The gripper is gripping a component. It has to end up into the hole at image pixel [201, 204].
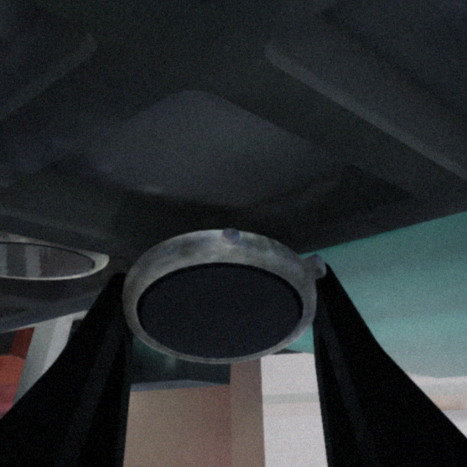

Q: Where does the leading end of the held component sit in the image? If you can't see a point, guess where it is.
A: (220, 288)

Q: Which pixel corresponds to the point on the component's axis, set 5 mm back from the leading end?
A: (220, 305)

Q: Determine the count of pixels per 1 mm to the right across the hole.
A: 5.0

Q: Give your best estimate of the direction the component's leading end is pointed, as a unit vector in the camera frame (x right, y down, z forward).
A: [-0.05, -0.72, 0.69]

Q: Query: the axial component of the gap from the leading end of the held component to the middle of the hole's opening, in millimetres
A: 10.2 mm

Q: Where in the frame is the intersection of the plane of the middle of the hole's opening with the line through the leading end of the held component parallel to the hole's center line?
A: (221, 247)

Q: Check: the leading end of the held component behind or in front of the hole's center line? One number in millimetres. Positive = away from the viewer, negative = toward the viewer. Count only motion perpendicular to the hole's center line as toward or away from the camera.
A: 29.8

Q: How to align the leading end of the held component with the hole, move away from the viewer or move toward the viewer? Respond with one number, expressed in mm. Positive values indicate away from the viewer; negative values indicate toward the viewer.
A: -29.8

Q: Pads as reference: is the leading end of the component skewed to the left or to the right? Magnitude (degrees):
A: 0°

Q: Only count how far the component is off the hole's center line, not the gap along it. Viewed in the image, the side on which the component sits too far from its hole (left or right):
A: Right

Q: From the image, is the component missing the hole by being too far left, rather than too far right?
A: No

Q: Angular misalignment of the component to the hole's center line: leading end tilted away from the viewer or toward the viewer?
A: Away
